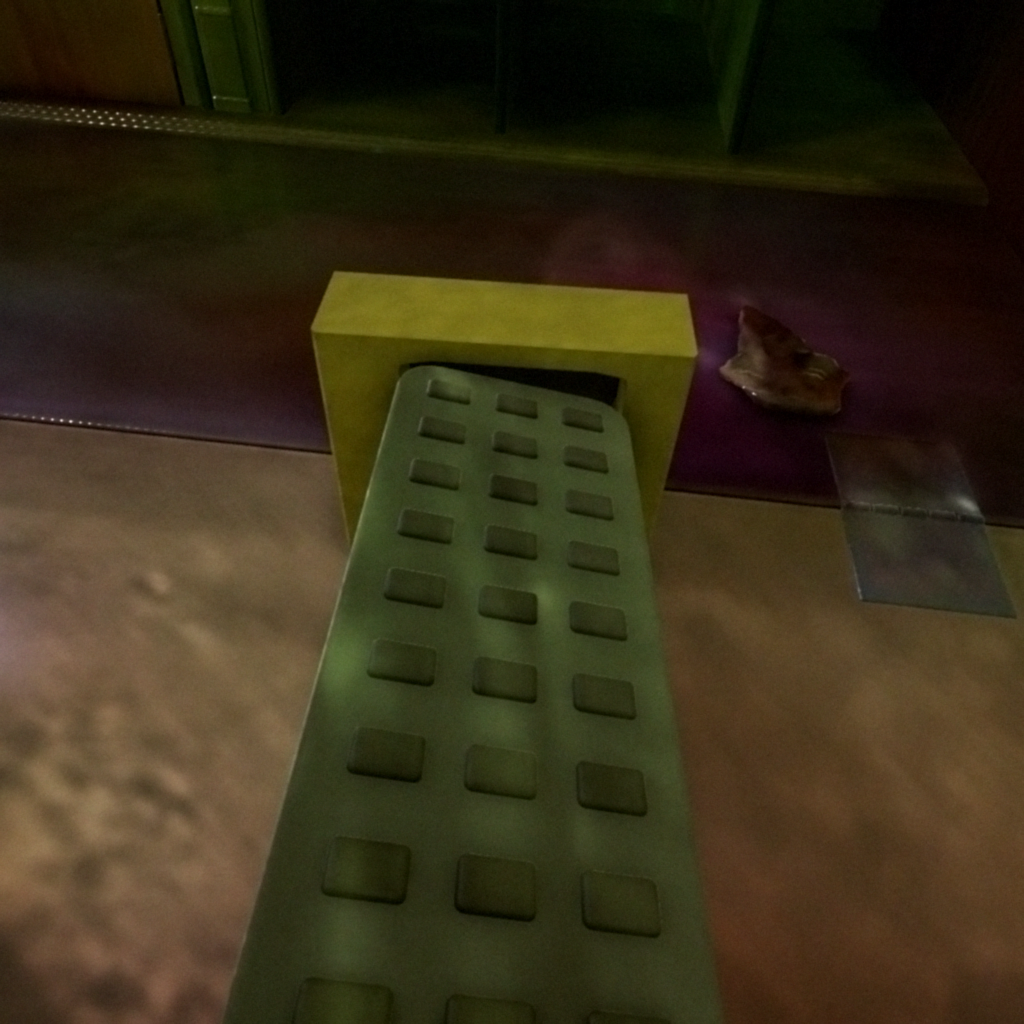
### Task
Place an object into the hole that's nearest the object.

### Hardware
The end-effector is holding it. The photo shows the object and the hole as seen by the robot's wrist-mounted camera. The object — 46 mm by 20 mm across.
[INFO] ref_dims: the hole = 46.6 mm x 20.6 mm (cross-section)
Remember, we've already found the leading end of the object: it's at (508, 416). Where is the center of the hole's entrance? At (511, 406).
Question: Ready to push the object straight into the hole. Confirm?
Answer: No. Swing the object's back end 7.5° further from the camera, pivoting on its leading end. Roll it 10.3° anticlockwise, as seen from its back end. Then guide it straight in.
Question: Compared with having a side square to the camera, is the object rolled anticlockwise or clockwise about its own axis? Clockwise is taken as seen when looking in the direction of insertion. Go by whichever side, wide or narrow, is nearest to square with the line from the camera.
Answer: clockwise
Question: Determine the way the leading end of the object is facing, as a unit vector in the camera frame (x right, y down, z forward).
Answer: [0.03, -0.63, 0.77]
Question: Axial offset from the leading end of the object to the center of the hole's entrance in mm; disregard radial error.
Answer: 3 mm
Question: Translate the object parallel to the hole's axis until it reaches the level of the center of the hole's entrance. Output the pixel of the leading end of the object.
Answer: (509, 407)
